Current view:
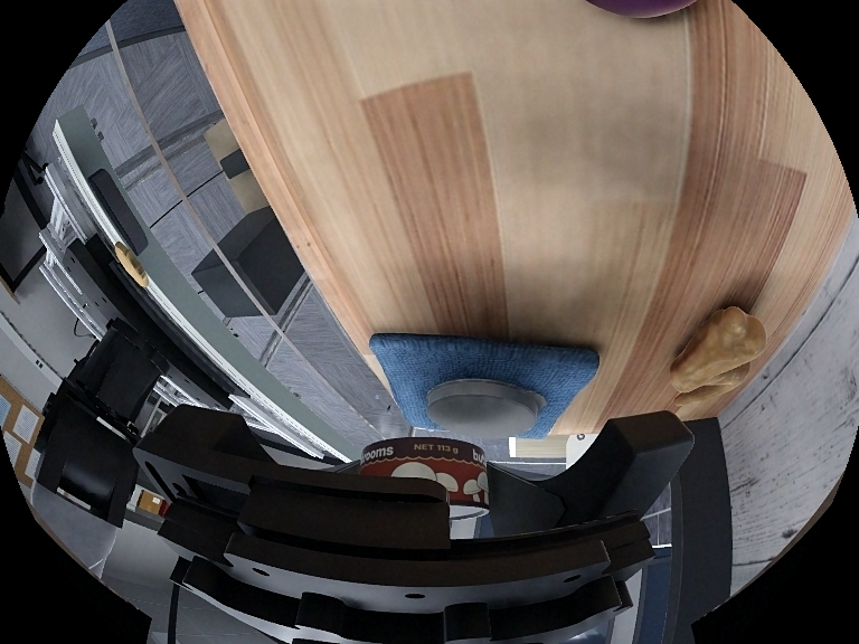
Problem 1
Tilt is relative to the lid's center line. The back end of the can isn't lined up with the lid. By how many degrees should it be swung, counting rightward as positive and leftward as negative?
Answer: -11°
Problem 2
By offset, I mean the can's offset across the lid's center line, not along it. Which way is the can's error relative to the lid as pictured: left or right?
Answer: Left
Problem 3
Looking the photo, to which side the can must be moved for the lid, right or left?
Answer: Right
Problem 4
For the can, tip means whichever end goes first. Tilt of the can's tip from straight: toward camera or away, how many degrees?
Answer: Away, 4°
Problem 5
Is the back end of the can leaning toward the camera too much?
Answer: Yes
